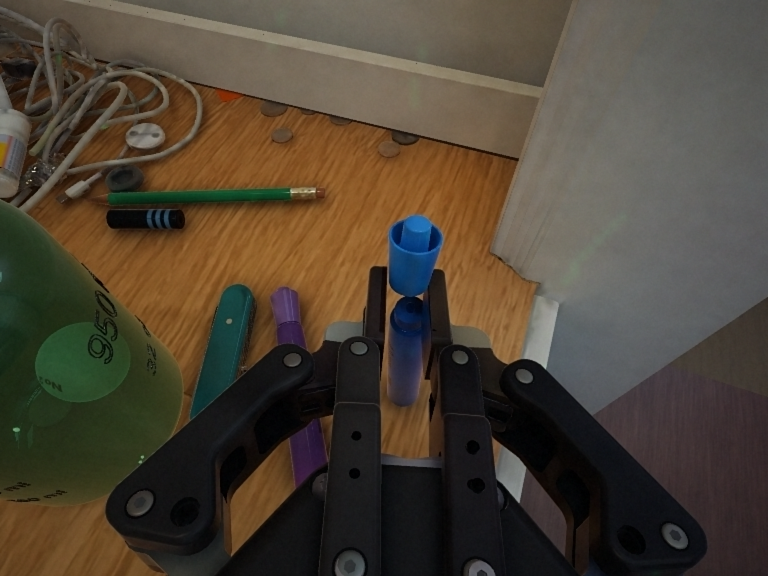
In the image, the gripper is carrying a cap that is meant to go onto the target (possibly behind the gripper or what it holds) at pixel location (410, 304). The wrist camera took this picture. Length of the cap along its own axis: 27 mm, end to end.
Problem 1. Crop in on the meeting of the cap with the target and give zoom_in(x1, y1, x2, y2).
zoom_in(330, 190, 470, 330)
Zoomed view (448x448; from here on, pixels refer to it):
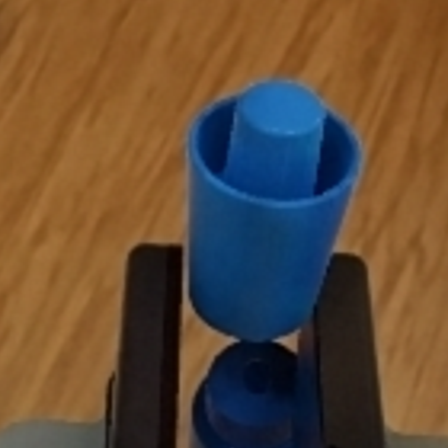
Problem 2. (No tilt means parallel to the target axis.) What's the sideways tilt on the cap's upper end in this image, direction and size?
Right, 3°
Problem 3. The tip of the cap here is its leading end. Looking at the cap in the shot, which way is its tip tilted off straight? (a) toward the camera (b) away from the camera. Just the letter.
a
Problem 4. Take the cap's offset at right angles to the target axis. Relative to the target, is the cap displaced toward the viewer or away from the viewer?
Away from the viewer
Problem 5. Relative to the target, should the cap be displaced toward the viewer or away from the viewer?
Toward the viewer
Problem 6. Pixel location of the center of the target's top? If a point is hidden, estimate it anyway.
(258, 367)
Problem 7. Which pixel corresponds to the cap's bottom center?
(251, 295)
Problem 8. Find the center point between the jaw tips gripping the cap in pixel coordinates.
(242, 306)
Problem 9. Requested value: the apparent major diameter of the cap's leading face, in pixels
129
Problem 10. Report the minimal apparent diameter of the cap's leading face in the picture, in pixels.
92
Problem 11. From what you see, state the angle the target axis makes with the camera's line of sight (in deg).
30
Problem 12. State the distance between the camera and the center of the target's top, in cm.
16.9 cm
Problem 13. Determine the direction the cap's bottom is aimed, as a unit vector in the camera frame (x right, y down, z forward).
[-0.07, 0.67, 0.73]
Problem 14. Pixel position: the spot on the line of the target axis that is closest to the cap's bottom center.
(264, 310)
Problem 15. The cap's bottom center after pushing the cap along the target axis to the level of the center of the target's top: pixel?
(246, 352)
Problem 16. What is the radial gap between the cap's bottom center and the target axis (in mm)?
3
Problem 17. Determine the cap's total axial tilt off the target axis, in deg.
12
